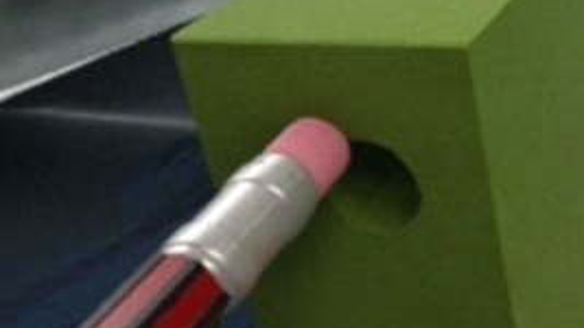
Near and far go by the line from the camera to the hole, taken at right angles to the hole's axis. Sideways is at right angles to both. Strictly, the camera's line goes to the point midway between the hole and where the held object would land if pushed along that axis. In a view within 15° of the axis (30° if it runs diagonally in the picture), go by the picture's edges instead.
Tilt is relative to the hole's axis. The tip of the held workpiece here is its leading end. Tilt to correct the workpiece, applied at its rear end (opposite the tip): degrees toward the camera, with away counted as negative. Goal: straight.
2°
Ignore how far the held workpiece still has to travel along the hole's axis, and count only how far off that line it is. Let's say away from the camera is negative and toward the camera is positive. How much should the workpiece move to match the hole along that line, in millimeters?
-0.9 mm
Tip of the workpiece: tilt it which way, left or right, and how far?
2° to the right
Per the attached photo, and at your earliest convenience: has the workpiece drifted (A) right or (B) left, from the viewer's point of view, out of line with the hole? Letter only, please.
B
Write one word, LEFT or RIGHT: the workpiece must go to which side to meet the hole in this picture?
RIGHT
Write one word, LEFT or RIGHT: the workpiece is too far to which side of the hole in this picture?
LEFT
